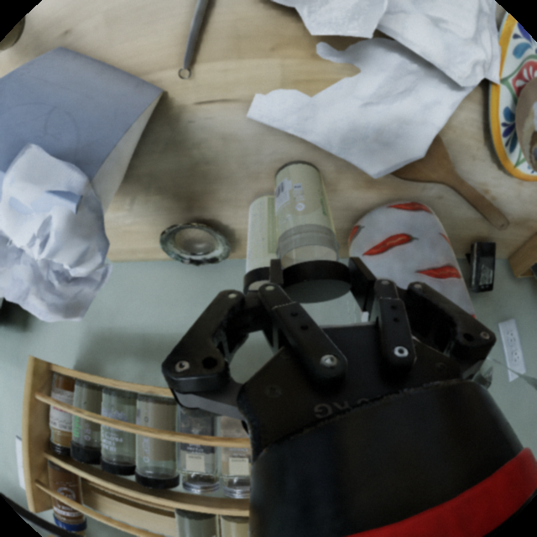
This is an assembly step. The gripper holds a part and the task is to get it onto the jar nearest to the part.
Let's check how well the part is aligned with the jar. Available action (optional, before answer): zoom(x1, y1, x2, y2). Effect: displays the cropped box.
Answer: zoom(260, 200, 390, 330)
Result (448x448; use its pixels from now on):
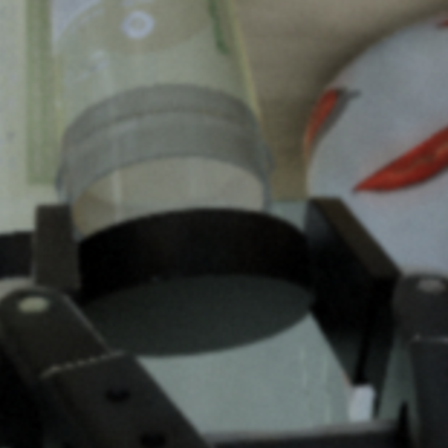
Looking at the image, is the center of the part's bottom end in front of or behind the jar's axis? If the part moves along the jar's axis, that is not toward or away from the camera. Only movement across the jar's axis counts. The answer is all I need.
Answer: in front
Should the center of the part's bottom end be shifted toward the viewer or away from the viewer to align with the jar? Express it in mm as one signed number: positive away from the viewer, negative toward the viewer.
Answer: 4.0
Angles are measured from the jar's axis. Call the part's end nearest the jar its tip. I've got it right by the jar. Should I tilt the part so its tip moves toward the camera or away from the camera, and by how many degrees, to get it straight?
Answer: Tip away from the camera, 5°
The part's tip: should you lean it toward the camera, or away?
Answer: away
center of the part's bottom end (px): (183, 263)
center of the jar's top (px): (169, 213)
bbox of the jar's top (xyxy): [62, 151, 274, 263]
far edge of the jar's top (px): (175, 262)
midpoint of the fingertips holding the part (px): (186, 238)
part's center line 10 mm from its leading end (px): (188, 308)
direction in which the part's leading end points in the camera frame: [-0.03, -0.91, 0.42]
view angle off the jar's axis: 59 degrees
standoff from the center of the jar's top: 14.7 mm
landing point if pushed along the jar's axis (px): (176, 203)
